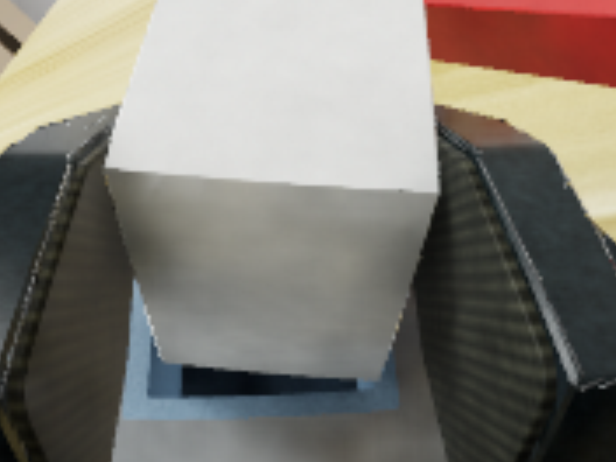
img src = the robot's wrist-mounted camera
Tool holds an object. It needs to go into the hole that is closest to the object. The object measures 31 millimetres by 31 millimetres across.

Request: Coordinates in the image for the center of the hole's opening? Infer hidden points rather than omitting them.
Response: (257, 299)

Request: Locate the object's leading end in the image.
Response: (279, 280)

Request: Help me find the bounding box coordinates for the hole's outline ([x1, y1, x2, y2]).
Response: [146, 210, 373, 397]

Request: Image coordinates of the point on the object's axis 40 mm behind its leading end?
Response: (282, 96)

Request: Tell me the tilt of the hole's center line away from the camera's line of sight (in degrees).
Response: 30°

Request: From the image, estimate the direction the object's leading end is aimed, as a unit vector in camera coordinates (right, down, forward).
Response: [0.01, 0.70, 0.71]

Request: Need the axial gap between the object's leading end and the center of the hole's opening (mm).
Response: 2.5 mm

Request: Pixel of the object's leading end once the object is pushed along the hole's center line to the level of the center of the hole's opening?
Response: (280, 288)

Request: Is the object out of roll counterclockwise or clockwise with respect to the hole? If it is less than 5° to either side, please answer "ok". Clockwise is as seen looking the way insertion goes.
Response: Clockwise

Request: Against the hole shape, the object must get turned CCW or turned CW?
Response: CCW

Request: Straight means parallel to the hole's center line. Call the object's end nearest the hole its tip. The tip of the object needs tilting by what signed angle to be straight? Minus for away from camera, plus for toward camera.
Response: +2°

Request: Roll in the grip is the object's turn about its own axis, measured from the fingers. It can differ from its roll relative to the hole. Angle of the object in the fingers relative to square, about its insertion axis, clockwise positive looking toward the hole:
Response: +7°

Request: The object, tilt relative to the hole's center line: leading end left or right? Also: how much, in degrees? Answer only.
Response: Left, 3°

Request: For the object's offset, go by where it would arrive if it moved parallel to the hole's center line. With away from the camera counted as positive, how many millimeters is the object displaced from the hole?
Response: 1.4 mm

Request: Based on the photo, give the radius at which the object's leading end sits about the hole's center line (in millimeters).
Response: 3.9 mm
